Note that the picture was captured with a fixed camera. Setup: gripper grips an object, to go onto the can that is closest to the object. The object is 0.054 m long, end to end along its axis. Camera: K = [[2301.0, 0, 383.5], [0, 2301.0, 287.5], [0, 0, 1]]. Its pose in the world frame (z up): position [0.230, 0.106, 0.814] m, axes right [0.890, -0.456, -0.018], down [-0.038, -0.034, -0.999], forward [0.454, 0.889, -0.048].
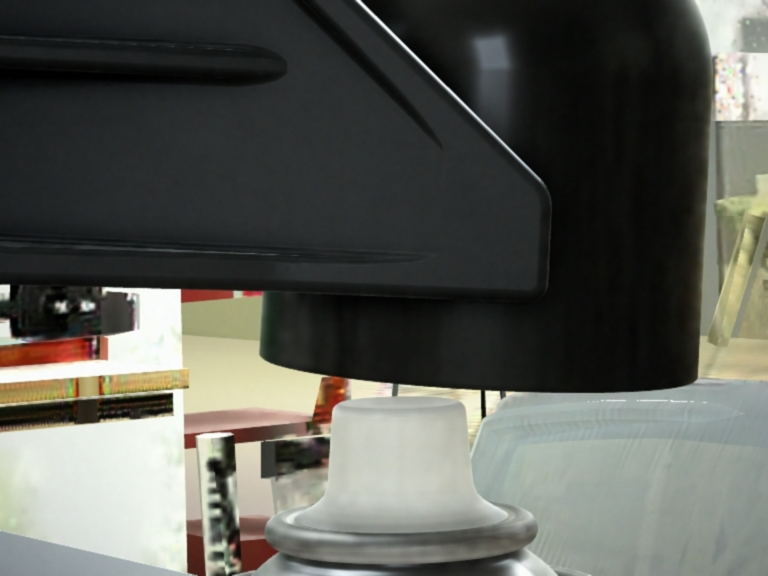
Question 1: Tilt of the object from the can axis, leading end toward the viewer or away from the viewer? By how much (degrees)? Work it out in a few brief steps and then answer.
If it were straight, the object would be seen about 85° from end-on
It's seen about 84° from end-on
Its top leans 85 - 84 = 1° toward the viewer, so its leading end points away from the viewer
Answer: 1 degree away
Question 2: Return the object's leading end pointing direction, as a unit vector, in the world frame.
[-0.05, 0.05, -1.00]
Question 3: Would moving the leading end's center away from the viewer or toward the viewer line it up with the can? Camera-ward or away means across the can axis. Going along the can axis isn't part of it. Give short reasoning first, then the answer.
Leading end at [477, 365], can at [397, 401]
Gap along the axis ≈ 4.3 mm
Pushed straight on, it lands at [478, 402]
Its miss has a component of 1.8 px toward the viewer
Scale that way ≈ 0.82 px/mm
Offset = 1.8 / 0.82 = 2.2 mm
Answer: Away
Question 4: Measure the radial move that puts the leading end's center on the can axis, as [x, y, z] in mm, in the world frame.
[-7.4, 6.5, 0.0]
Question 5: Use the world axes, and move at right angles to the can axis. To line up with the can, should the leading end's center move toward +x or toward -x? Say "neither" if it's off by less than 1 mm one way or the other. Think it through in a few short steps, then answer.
Move to the right ≈ -9.6 mm, along [0.88, -0.48, 0.00]
Move away from the viewer ≈ 2.2 mm, along [0.48, 0.88, 0.00]
x: -9.6 × 0.88 + 2.2 × 0.48 = -7.4 mm
Answer: -x
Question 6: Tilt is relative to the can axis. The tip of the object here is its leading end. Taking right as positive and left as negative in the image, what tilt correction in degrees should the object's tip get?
4°
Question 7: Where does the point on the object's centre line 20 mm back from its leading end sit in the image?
[486, 198]
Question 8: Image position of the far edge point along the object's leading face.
[474, 345]
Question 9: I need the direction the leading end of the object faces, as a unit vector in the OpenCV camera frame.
[-0.05, 1.00, 0.07]
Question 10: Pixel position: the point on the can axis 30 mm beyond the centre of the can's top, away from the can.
[393, 152]
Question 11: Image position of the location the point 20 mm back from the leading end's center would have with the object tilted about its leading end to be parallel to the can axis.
[474, 198]
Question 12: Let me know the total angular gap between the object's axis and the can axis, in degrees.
4
